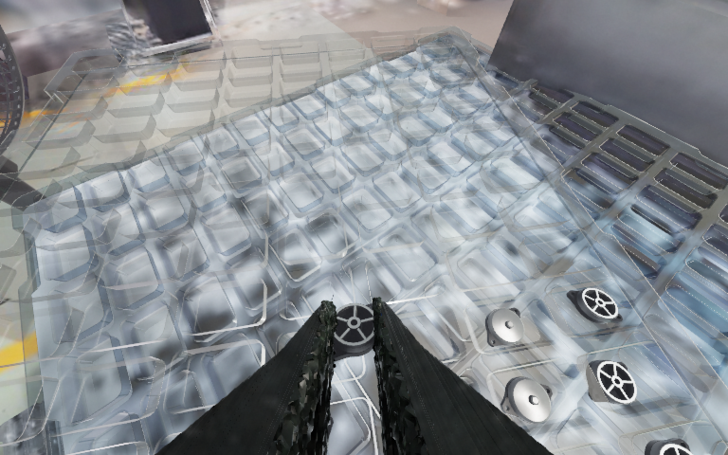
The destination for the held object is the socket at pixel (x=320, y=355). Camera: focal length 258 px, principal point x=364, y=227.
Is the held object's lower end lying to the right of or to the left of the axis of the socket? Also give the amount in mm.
17.1 mm right

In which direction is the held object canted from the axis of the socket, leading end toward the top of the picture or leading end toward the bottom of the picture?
Down

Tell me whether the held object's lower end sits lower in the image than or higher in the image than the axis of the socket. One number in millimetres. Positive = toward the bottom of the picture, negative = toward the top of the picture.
-5.5
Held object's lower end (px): x=354, y=332
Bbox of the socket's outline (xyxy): [277, 320, 367, 395]
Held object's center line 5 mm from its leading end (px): x=354, y=324
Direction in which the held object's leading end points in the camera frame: [0.01, 0.79, 0.61]

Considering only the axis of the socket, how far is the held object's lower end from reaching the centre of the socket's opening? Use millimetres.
Can't tell exactly when looking along the axis: roughly 23 to 38 mm. A side view would help.
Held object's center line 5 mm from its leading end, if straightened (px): x=354, y=330
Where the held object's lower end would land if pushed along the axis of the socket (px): x=355, y=342
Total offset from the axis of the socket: 18.0 mm
